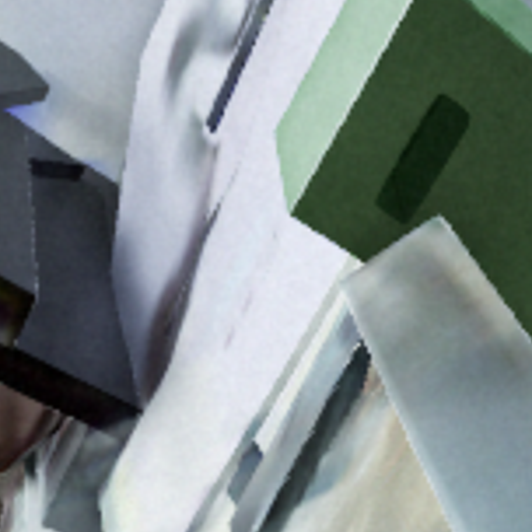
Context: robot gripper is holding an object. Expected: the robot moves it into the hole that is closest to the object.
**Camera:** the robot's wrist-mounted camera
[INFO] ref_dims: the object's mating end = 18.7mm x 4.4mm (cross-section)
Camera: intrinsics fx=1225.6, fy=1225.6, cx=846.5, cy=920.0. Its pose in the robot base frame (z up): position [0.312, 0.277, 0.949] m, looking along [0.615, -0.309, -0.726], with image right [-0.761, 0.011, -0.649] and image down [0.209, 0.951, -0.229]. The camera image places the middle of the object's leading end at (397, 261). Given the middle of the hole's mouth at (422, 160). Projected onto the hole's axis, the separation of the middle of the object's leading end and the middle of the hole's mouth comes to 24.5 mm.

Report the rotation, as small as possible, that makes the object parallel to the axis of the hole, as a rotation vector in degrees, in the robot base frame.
[3, 1, -7]

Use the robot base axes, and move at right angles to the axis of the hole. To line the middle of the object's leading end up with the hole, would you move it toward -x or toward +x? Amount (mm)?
-x, 6 mm

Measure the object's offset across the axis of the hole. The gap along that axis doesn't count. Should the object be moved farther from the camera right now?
No

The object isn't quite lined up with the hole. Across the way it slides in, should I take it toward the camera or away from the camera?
toward

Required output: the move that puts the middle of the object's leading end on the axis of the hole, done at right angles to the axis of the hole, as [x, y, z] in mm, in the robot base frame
[-6.2, -2.8, -3.6]

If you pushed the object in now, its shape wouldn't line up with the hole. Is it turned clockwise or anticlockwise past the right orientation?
It's turned clockwise past it.

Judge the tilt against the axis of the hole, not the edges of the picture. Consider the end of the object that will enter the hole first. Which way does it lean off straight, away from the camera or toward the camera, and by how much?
Away from the camera, 2.9°

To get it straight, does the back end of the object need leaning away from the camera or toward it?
Away from the camera

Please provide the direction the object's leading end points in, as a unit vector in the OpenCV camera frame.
[-0.44, -0.71, 0.54]

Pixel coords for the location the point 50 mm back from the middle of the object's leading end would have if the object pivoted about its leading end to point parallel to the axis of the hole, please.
(448, 464)

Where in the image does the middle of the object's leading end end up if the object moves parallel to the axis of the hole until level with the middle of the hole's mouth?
(377, 182)

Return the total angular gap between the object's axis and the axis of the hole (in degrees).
8.0 degrees
